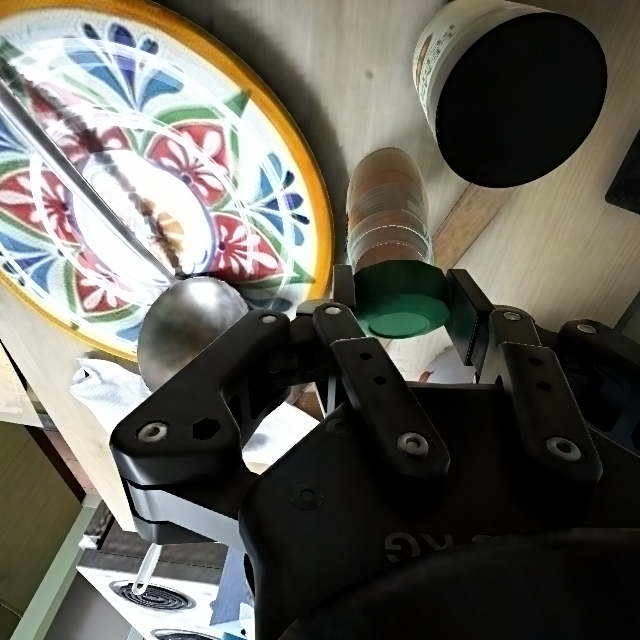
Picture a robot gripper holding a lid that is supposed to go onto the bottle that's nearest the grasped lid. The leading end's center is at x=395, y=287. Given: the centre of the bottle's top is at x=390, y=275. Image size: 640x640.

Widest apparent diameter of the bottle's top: 84 px
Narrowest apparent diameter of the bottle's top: 69 px
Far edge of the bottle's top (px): x=392, y=308
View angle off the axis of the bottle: 34°
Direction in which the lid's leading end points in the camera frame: [0.03, -0.90, 0.44]
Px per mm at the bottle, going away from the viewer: 2.0
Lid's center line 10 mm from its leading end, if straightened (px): x=396, y=302
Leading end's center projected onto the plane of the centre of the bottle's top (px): x=394, y=275
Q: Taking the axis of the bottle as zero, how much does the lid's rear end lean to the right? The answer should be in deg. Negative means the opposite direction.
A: 0
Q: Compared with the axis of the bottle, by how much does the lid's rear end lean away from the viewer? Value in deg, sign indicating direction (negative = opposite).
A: 24
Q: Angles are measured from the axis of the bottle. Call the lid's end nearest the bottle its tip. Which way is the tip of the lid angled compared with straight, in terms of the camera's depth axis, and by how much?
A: Toward the camera, 24°
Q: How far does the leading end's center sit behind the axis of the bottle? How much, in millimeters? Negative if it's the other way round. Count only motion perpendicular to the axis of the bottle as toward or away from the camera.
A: 0
